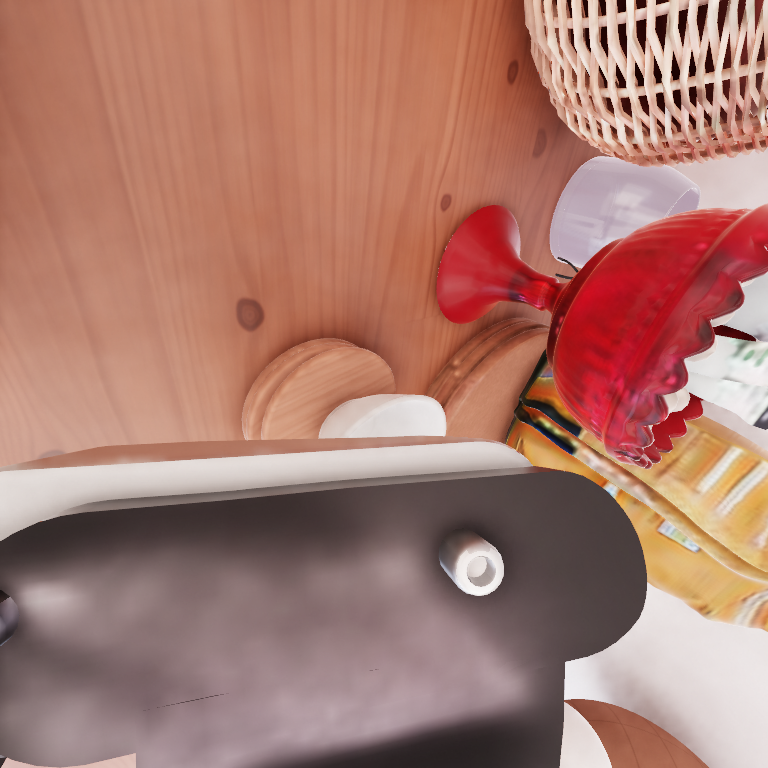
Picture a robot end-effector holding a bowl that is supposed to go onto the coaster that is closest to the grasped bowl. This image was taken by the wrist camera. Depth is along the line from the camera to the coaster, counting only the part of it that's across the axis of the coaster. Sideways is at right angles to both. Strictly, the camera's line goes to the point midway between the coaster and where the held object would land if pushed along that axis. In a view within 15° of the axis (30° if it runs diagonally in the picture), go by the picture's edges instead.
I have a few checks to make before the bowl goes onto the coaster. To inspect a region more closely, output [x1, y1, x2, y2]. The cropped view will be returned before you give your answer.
[240, 290, 470, 520]
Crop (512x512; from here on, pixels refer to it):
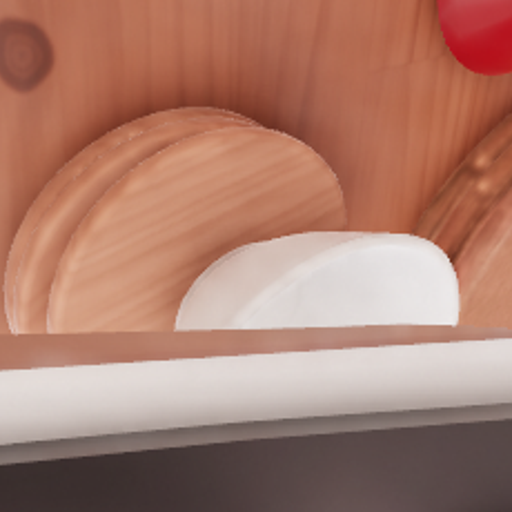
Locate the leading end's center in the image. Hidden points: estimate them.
[241, 305]
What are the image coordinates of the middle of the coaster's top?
[216, 286]
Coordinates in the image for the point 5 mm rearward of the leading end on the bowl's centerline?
[251, 315]
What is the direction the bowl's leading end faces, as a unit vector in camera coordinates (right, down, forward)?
[-0.60, -0.49, 0.64]
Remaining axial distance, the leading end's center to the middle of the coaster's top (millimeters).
4.3 mm
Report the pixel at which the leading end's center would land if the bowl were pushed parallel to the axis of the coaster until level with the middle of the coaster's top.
[232, 296]
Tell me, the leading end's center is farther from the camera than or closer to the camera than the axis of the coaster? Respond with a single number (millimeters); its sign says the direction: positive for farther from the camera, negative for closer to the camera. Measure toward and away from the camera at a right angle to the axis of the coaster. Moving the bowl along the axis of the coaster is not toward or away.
+7.3
